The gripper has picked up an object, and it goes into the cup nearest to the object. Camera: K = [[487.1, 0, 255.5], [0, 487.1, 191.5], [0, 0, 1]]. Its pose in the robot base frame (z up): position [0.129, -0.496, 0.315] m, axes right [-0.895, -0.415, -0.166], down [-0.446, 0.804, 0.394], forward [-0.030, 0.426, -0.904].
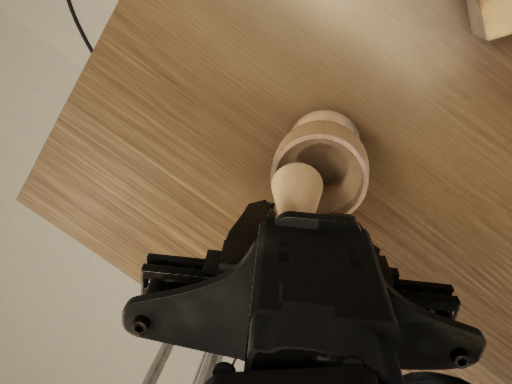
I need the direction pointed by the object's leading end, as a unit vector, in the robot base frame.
[0.11, -0.03, -0.99]

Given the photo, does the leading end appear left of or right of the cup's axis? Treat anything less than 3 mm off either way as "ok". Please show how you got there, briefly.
Leading end at (297, 185), cup at (318, 180)
Gap along the axis ≈ 3.6 mm
Pushed straight in, it lands at (297, 183)
Its miss has a component of 20.1 px left
Scale that way ≈ 2.07 px/mm
Offset = 20.1 / 2.07 = 9.7 mm
Answer: left

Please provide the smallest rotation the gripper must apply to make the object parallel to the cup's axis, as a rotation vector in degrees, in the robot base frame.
[2, 6, 0]

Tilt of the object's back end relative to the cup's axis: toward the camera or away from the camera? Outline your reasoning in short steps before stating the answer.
Leading end at (297, 185)
20 mm back along its center line: (296, 206)
If it were straight, that would be at (293, 203)
The difference has a component of 2.6 px away from the camera
At about 2.03 px/mm, that's 2.6 / 2.03 = 1.3 mm
Its back end leans asin(1.3 / 20) = 4° that way, so its leading end points toward the camera
Answer: away

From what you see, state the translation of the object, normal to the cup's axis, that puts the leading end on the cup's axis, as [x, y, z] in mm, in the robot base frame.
[-8.3, -5.9, 0.0]

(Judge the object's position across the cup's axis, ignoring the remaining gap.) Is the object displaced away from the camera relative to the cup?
Yes

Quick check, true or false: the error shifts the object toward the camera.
False
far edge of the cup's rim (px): (311, 219)
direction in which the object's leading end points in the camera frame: [0.08, -0.47, 0.88]
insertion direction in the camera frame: [0.17, -0.39, 0.90]
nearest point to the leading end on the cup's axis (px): (318, 183)
